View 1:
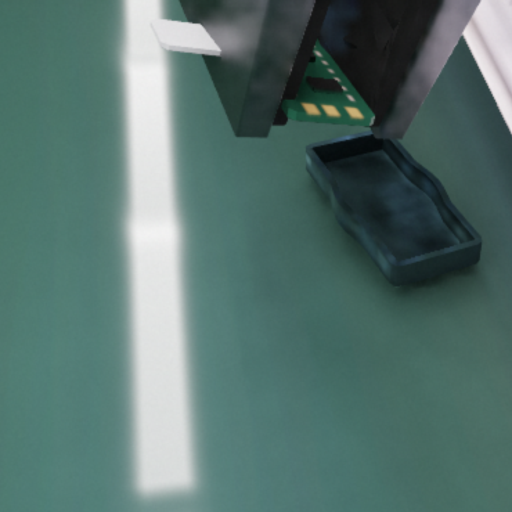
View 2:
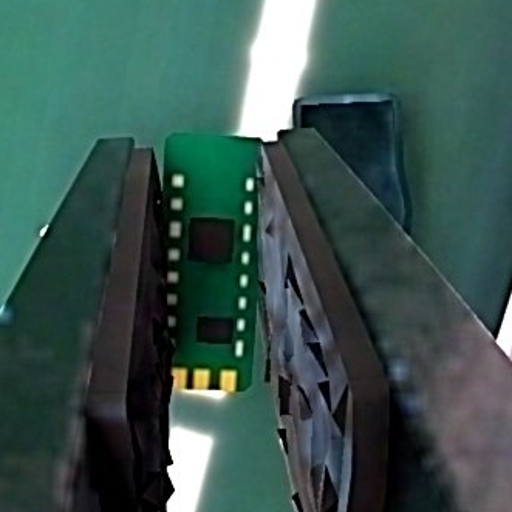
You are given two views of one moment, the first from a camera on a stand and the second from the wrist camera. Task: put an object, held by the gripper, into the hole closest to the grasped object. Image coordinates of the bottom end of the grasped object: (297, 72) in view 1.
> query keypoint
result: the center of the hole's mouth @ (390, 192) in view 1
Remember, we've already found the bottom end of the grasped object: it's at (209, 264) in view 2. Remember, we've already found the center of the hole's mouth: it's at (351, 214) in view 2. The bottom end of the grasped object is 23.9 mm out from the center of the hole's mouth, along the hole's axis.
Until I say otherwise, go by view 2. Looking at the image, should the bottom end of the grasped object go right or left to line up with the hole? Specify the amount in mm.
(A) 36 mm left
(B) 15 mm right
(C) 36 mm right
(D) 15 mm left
B

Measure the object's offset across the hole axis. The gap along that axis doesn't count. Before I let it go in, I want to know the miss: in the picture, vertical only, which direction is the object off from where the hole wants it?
Down

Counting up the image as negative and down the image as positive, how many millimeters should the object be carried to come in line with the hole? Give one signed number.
-2 mm

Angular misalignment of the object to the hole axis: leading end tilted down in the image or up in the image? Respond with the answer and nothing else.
Down

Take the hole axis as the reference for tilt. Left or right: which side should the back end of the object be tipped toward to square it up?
Left

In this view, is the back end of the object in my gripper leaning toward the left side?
No
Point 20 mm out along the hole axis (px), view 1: (394, 72)
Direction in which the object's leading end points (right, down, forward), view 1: [-0.27, 0.75, 0.60]
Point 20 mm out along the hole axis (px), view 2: (346, 241)
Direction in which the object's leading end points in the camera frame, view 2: [0.00, -0.03, 1.00]
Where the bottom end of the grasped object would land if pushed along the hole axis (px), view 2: (246, 227)
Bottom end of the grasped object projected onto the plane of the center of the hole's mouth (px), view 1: (304, 221)

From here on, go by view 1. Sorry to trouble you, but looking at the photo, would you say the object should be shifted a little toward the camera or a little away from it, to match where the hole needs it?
away

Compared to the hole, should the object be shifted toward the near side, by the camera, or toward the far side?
Toward the far side, 8 mm.
